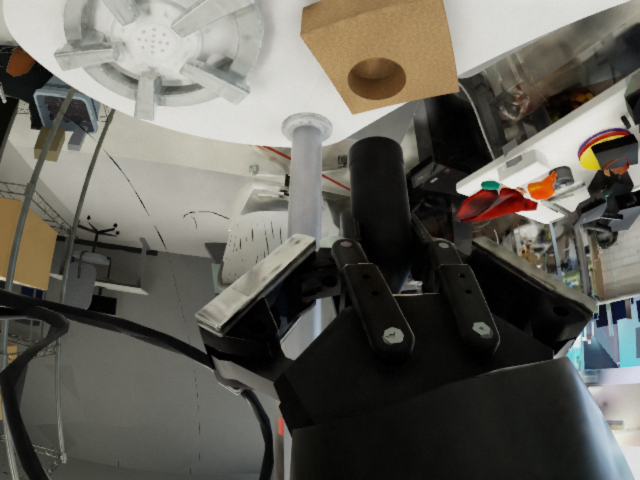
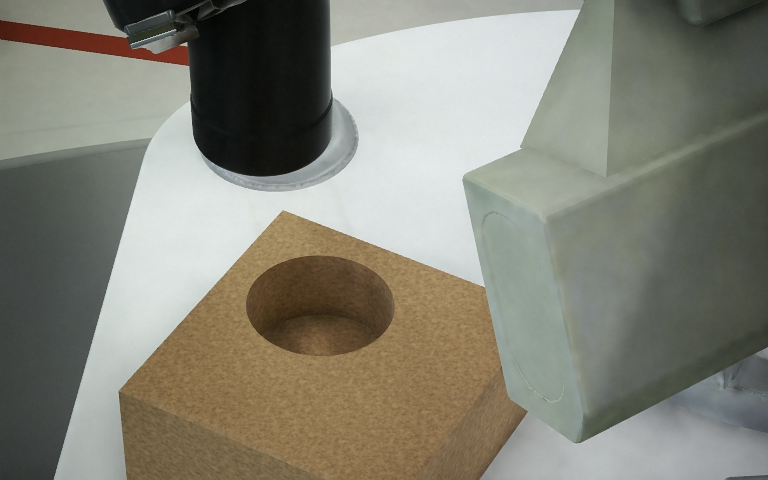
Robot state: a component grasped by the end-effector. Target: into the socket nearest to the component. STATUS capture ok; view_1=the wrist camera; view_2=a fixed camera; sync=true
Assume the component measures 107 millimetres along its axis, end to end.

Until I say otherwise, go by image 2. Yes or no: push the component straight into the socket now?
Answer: No. Move the component 12 mm to the right and 21 mm toward the viewer. Then slide it straight in.
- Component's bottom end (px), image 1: (375, 150)
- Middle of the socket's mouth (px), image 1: (377, 80)
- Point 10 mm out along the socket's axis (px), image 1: (378, 92)
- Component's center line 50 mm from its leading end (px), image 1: (381, 232)
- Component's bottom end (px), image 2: (263, 136)
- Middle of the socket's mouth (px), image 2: (320, 304)
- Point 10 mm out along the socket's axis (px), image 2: (319, 273)
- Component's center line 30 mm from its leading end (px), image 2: (258, 32)
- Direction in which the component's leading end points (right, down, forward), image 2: [0.00, 0.74, 0.67]
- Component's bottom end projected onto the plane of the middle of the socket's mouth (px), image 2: (266, 246)
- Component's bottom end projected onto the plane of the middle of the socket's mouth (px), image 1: (370, 106)

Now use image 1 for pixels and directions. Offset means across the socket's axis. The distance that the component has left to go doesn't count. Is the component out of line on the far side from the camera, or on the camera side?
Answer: On the far side from the camera, 24 mm.

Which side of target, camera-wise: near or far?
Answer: Far.
